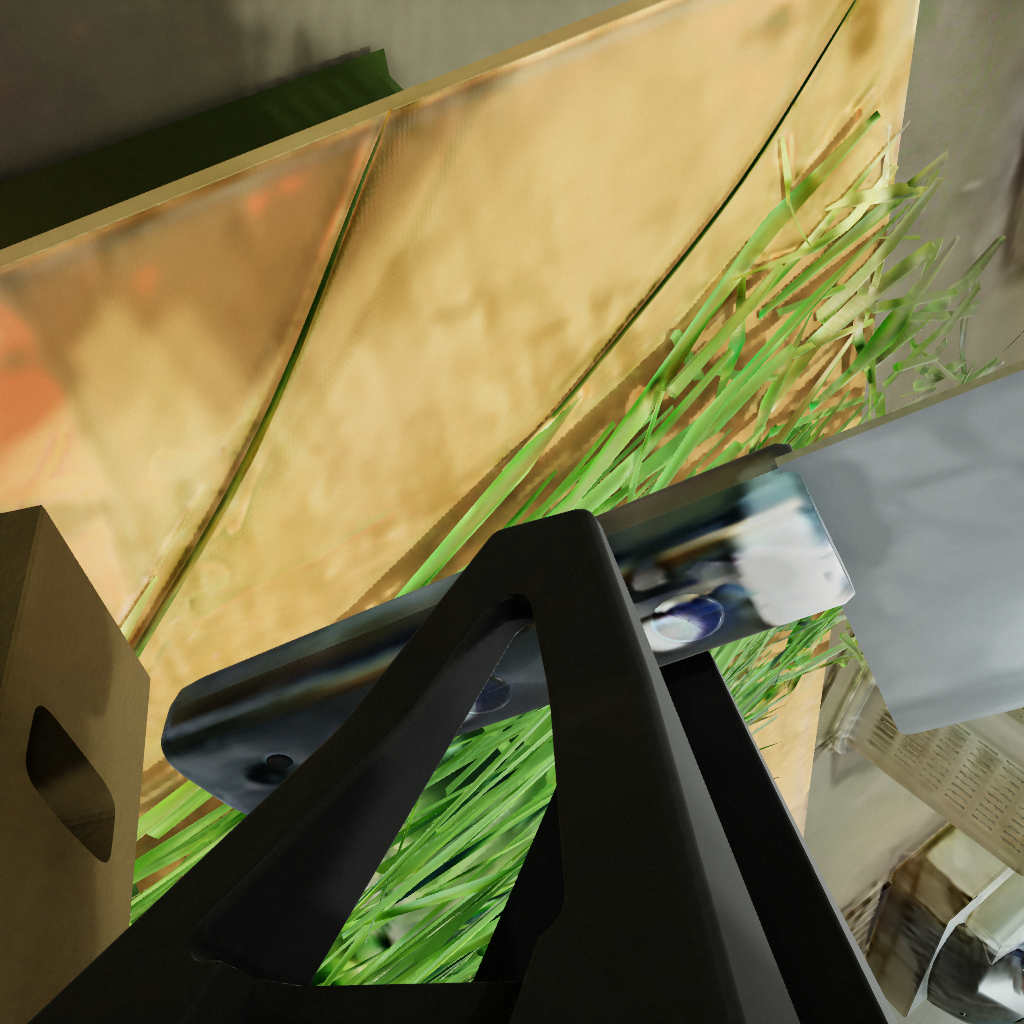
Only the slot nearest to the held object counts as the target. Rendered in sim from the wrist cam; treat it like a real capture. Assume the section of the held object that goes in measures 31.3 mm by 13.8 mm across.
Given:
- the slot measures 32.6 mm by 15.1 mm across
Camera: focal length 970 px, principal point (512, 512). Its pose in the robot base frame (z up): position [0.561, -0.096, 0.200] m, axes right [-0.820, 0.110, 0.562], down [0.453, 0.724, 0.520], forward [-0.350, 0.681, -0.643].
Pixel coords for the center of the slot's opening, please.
(74, 788)
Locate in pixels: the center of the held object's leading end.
(195, 761)
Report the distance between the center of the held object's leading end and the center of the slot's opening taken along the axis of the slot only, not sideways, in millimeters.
21.6 mm
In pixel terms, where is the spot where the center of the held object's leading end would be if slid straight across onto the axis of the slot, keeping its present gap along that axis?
(205, 758)
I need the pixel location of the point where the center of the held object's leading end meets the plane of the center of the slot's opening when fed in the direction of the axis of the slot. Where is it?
(60, 792)
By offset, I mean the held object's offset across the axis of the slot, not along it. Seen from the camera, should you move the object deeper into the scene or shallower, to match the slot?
Deeper
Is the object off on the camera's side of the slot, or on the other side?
the camera's side
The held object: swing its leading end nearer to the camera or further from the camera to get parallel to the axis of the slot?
Nearer
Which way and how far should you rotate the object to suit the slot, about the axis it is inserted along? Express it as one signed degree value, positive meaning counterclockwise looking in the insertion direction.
+2°
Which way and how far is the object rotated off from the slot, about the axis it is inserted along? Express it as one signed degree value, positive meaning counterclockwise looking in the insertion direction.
-2°
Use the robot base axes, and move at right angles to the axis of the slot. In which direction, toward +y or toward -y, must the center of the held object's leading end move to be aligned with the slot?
+y
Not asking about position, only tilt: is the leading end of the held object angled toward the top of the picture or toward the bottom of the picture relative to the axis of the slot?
Down
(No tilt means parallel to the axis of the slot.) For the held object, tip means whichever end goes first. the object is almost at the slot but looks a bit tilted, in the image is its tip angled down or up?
its tip is angled down.
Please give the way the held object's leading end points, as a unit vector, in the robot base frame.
[0.79, 0.30, -0.52]
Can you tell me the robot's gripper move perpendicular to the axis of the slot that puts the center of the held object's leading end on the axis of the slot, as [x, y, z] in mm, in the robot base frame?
[-1.3, 4.3, -3.1]
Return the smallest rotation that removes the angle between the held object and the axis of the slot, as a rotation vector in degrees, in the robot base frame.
[-7, -10, -16]
